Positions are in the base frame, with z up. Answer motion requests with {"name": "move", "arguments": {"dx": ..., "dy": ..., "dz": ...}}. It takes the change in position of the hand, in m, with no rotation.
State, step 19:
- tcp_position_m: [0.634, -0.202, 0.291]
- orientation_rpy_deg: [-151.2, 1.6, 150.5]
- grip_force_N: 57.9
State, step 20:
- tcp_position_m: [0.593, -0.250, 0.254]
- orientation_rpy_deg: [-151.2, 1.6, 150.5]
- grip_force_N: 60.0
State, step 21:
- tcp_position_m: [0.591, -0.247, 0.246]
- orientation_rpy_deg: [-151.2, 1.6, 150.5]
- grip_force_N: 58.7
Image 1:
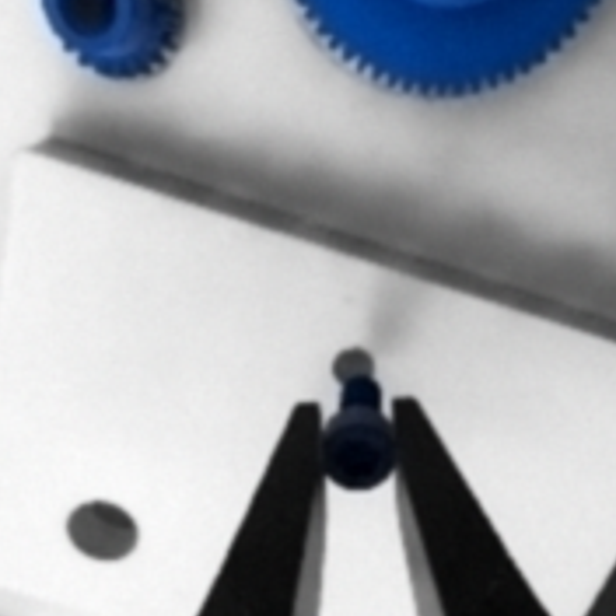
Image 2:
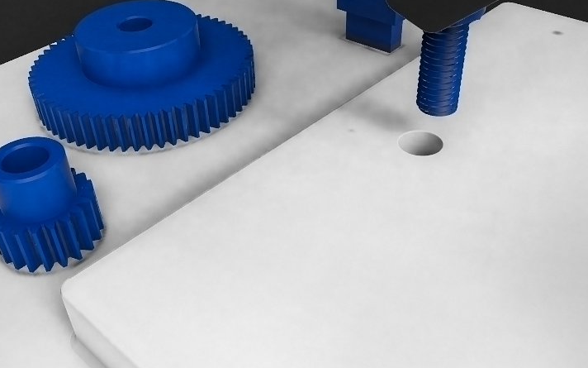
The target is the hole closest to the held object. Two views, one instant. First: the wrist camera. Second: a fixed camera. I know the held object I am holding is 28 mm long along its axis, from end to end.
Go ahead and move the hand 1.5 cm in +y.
{"name": "move", "arguments": {"dx": 0.000, "dy": 0.015, "dz": 0.000}}
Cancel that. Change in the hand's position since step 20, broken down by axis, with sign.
[-0.002, 0.003, -0.008]
